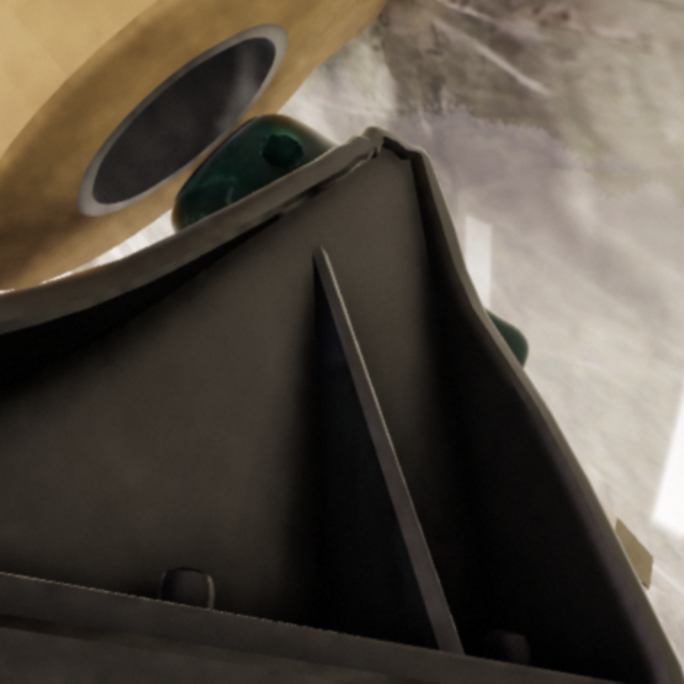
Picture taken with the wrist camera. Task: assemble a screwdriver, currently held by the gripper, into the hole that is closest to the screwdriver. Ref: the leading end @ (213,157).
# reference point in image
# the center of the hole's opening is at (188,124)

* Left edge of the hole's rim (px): (99,203)
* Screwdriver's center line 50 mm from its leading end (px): (427,361)
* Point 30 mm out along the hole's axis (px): (318,269)
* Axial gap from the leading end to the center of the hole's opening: 3 mm
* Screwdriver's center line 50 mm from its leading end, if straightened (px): (414,381)
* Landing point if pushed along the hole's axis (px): (203,146)
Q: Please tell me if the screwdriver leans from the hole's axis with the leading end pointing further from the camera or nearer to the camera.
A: Nearer
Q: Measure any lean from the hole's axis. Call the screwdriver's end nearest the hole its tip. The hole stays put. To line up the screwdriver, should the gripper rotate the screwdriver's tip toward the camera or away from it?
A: Rotate the tip 5° away from the camera.
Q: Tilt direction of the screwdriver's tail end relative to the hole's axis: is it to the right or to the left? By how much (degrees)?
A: Right, 4°
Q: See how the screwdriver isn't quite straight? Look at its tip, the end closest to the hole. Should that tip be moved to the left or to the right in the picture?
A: Right
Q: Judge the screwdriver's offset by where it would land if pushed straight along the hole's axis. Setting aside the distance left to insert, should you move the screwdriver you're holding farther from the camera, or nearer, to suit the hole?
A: Nearer
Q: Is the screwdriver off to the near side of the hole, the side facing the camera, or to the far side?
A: far
